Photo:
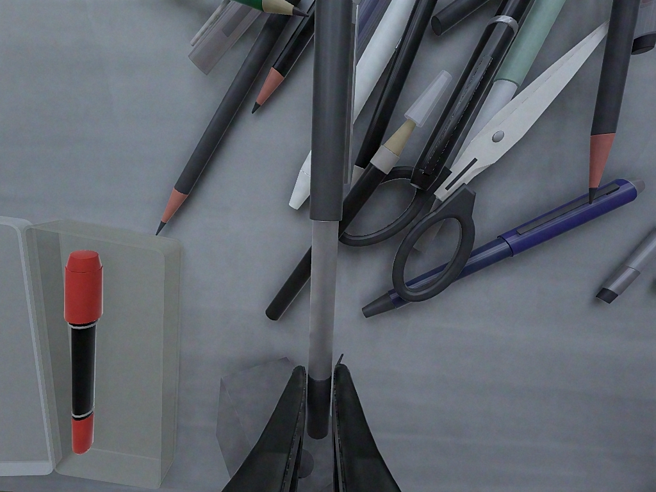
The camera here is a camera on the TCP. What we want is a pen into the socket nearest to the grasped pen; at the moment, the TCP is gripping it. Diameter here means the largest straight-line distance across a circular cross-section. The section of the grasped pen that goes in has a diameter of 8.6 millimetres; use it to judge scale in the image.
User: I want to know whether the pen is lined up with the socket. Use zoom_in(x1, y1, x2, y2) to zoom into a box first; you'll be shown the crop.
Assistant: zoom_in(220, 322, 390, 492)
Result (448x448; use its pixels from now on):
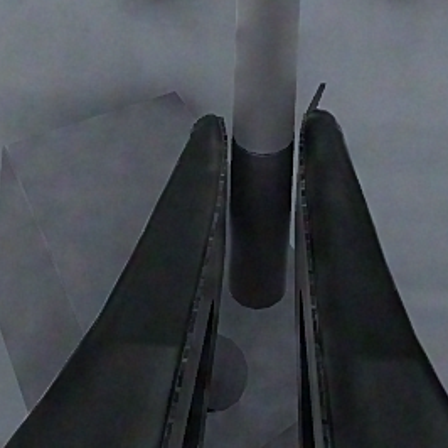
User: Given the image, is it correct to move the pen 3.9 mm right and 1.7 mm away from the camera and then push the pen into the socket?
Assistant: Not yet. That move goes the wrong way. Swing the pen's tail end 9 deg right and 4 deg toward the camera, pivoting on its leading end. Shift the pen 3.9 mm left and 1.7 mm away from the camera. Then guide it straight in.
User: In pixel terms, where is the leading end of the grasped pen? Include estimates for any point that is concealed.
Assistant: (257, 283)
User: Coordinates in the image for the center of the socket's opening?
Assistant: (211, 370)
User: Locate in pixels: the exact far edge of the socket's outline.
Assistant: (219, 334)
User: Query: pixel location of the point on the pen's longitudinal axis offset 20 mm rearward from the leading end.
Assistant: (262, 157)
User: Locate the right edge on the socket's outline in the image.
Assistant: (247, 381)
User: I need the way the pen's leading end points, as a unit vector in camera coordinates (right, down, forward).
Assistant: [-0.04, 0.98, 0.20]
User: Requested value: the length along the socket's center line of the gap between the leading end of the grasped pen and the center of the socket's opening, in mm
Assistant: 20.7 mm
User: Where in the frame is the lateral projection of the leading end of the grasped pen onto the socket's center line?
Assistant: (233, 265)
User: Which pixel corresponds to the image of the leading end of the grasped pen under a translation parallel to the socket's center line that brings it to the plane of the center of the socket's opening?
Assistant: (234, 389)
